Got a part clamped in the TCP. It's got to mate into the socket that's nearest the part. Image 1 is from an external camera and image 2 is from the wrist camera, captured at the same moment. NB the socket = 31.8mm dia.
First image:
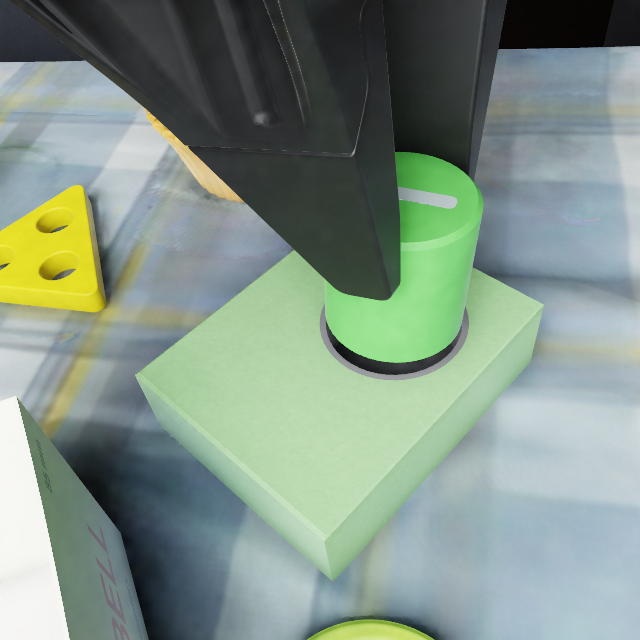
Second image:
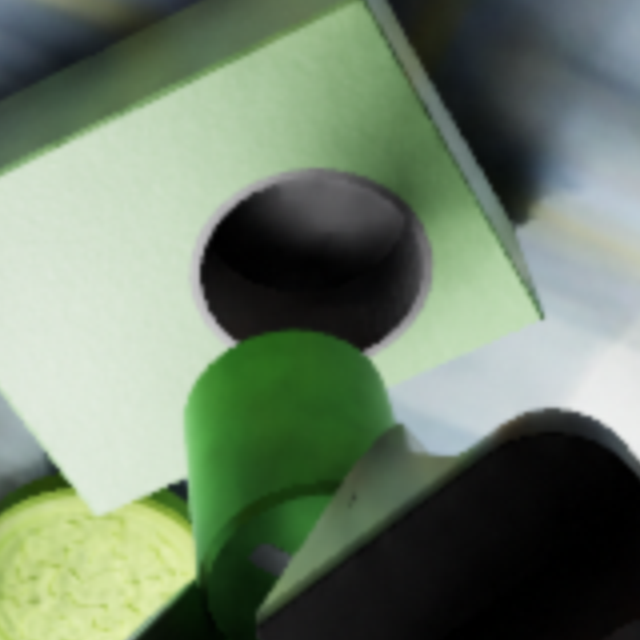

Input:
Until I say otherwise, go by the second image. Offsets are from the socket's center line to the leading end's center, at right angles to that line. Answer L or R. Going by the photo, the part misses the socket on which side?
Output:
L

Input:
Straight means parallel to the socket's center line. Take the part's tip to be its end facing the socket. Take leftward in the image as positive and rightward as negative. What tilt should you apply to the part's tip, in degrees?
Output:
-4°

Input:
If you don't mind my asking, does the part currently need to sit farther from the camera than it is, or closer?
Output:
closer

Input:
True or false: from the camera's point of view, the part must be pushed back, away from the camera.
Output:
False

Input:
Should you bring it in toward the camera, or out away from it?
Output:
In toward the camera
